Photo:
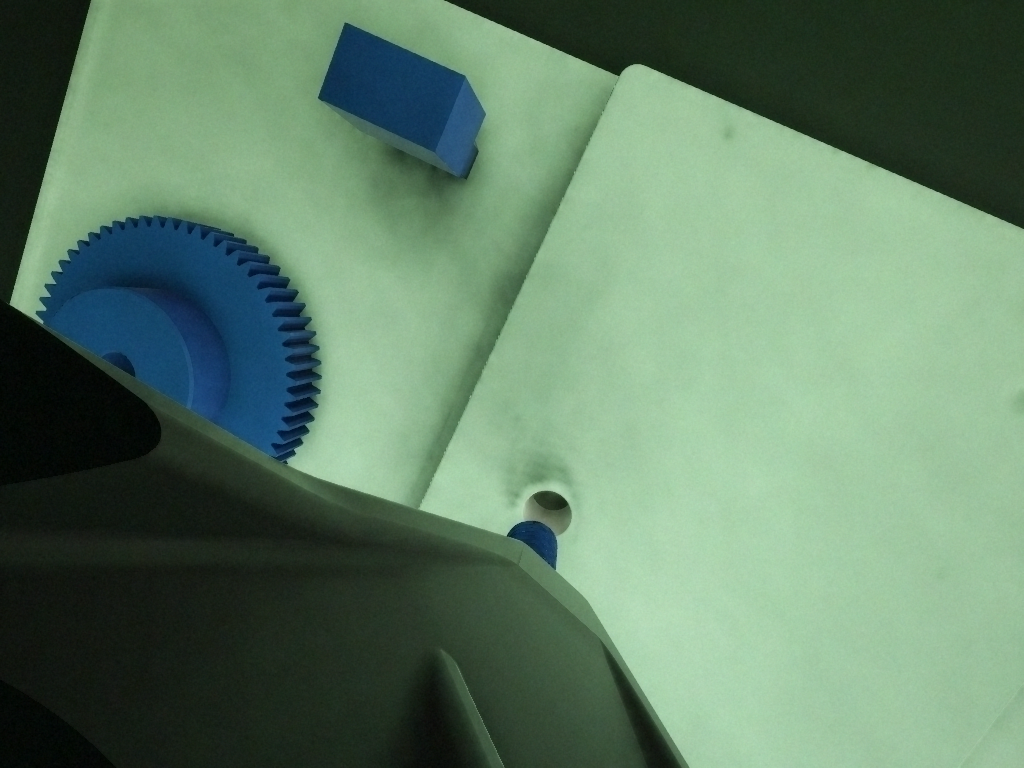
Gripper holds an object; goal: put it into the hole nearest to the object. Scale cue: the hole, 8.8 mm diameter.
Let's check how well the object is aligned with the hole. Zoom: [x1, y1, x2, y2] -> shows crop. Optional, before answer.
[460, 450, 630, 620]
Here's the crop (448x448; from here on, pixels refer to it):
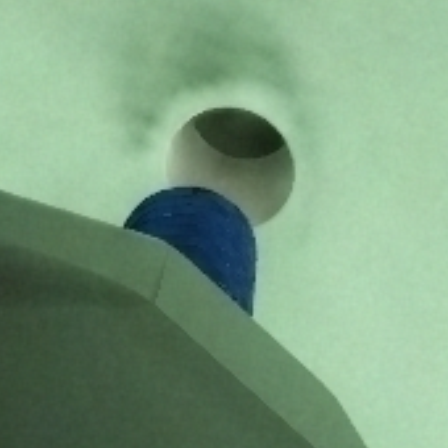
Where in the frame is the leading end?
(187, 249)
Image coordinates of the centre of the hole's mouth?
(229, 169)
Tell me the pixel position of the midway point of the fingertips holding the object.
(89, 441)
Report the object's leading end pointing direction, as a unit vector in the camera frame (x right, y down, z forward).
[0.12, -0.14, 0.98]
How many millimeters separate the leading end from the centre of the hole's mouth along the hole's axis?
15.8 mm
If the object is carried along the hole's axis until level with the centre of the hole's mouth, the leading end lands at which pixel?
(215, 152)
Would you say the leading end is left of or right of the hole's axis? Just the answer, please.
Left
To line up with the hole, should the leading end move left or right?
Right
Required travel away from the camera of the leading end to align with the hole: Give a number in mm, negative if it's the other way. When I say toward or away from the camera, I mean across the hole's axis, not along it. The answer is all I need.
1.0
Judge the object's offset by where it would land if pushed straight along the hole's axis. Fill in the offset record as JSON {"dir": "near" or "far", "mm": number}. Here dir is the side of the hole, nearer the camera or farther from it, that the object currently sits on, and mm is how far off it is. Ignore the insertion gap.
{"dir": "near", "mm": 1.0}
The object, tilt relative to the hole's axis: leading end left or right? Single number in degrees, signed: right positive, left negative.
-2
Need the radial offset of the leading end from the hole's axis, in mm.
1.6
